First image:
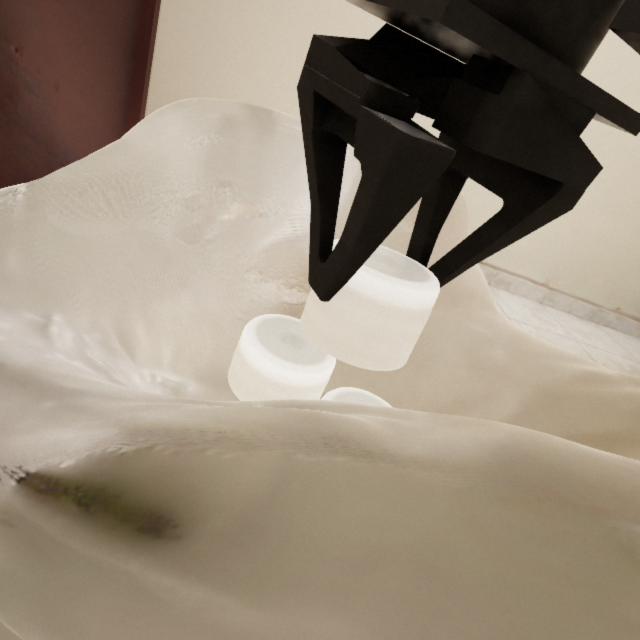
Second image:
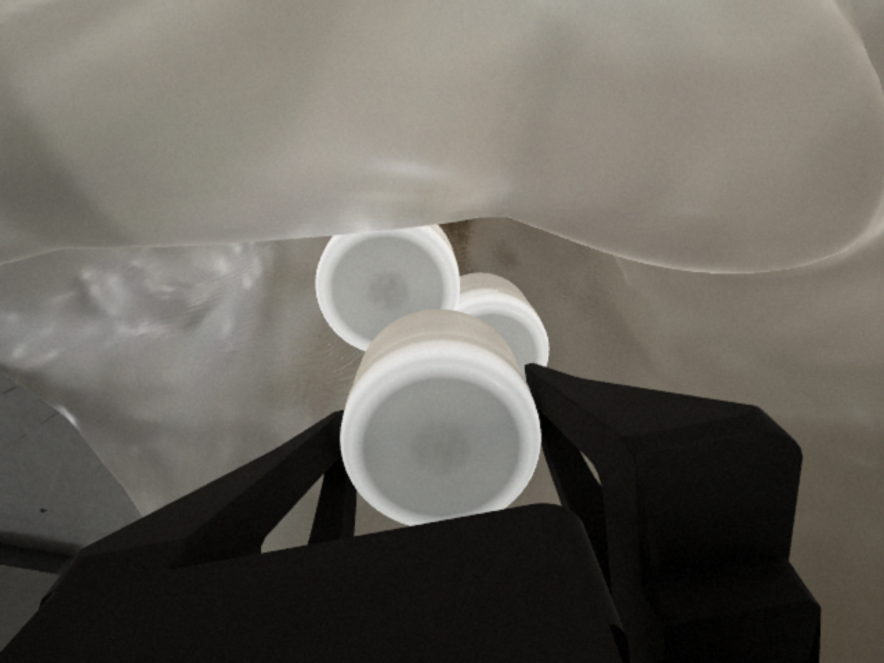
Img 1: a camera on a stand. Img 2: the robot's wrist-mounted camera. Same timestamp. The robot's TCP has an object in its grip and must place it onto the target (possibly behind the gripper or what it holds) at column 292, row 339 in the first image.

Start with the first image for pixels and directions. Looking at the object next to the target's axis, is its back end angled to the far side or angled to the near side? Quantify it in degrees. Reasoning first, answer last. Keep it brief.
Leading end at (354, 336)
30 mm back along its center line: (377, 279)
If it were straight, that would be at (380, 282)
The difference has a component of 1.4 px to the far side
At about 0.81 px/mm, that's 1.4 / 0.81 = 1.7 mm
Its back end leans asin(1.7 / 30) = 3° that way, so its leading end points to the near side
Answer: 3 degrees to the far side
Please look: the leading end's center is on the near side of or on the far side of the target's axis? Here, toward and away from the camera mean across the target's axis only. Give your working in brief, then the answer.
The first image: leading end at (354, 336), target at (292, 339)
The second image: leading end at (438, 387), target at (386, 292)
Let g be the gap along the axis, d the offset away from the first image's camera, and s the offset to the right in the first image
s ≈ 27.9 mm
In the first image it looks 12.1 mm out along the axis: 0.84 g + 0.53 d - 0.04 s = 12.1
In the second image it looks 27.0 mm out along the axis: 0.29 g - 0.92 d + 0.25 s = 27.0
Solving: g = 24.6 mm, d = -14.0 mm
Answer: near side
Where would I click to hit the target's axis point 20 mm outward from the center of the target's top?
(304, 308)
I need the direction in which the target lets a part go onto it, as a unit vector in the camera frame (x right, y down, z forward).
[-0.35, 0.81, 0.48]
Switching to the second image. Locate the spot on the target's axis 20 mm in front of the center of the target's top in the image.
(382, 310)
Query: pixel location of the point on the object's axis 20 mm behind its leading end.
(439, 415)
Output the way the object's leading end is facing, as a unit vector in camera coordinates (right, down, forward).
[-0.03, -0.29, 0.96]
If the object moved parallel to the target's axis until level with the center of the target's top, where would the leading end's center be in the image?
(436, 357)
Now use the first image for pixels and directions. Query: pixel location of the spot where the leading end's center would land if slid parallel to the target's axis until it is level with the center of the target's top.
(335, 374)
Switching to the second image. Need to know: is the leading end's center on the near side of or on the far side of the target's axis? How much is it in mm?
24.7 mm to the far side
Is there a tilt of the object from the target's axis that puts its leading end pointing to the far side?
yes
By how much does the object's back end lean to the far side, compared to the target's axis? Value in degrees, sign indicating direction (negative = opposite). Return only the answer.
-4
